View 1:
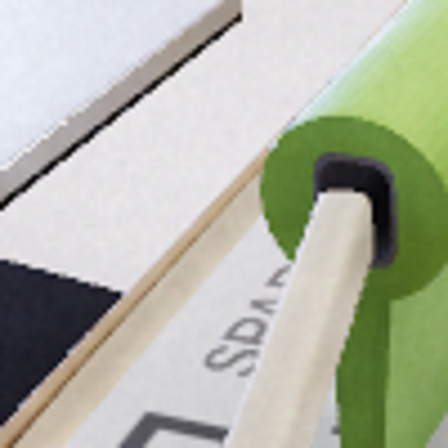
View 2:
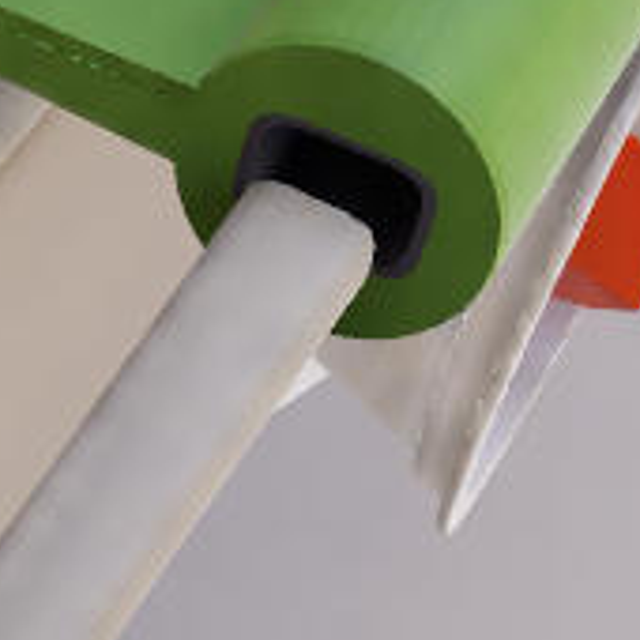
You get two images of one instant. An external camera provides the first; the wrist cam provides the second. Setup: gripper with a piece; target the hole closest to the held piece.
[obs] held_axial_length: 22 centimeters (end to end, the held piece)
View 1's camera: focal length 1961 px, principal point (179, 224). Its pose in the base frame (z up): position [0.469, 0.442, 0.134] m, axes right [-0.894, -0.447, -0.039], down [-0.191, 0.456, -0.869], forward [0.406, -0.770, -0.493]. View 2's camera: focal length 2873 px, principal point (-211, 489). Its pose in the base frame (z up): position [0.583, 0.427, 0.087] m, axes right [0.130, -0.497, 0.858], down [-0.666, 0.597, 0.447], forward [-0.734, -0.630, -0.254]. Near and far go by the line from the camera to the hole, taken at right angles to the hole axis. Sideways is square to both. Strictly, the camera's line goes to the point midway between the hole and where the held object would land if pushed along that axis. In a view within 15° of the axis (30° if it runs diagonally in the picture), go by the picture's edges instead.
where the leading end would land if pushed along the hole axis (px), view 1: (357, 211)
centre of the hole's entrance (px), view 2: (332, 196)
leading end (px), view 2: (312, 225)
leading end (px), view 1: (346, 225)
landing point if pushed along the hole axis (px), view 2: (330, 199)
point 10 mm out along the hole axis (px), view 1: (293, 285)
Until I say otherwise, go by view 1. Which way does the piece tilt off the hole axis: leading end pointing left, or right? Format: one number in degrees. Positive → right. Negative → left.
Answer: -11
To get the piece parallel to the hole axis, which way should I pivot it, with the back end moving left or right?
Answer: left
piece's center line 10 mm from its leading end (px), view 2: (188, 403)
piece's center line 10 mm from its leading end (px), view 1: (315, 311)
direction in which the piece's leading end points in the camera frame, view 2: [0.54, -0.70, 0.46]
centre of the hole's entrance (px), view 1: (355, 210)
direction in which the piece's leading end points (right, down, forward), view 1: [0.25, -0.51, 0.82]
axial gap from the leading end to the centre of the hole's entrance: 0.19 cm
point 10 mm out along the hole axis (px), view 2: (230, 341)
